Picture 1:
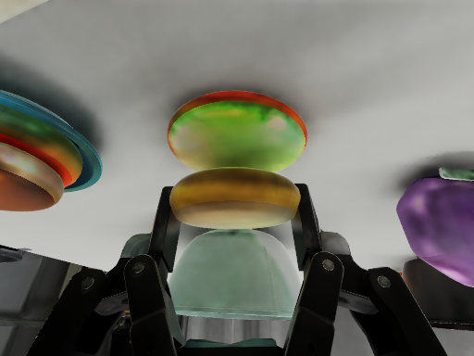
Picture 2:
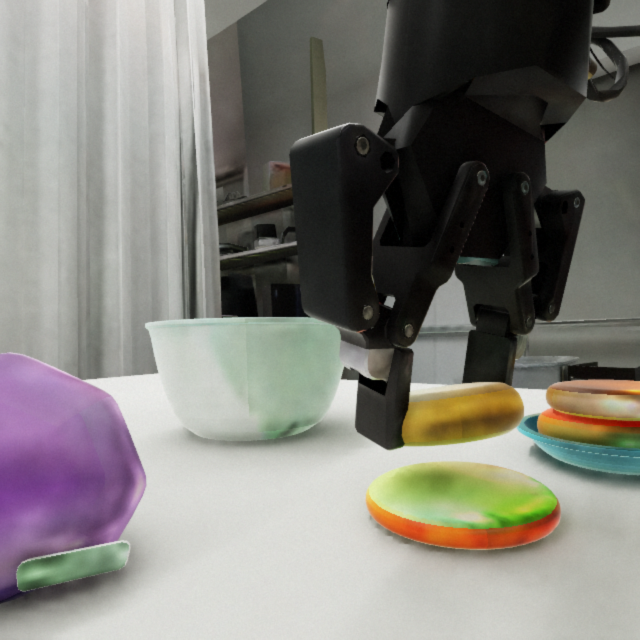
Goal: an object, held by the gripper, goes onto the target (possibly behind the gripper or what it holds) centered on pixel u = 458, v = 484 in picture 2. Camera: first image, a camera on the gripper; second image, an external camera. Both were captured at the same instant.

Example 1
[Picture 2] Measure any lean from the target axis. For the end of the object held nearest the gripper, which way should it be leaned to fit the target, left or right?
right
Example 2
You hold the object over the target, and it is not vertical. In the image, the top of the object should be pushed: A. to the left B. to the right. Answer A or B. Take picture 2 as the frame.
B
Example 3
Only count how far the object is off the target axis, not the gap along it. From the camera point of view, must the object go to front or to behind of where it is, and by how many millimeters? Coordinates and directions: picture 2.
To front, 2 mm
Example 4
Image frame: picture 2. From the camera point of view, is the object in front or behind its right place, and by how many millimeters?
Behind, 2 mm
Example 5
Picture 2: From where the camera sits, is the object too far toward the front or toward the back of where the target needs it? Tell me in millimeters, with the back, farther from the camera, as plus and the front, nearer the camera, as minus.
+2 mm
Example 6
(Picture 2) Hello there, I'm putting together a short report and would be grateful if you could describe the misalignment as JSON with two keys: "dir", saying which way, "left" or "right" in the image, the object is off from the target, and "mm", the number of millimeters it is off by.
{"dir": "left", "mm": 4}
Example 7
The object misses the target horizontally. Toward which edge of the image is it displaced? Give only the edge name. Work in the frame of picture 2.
left
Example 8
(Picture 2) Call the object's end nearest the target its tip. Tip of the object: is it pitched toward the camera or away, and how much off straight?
Toward, 5°
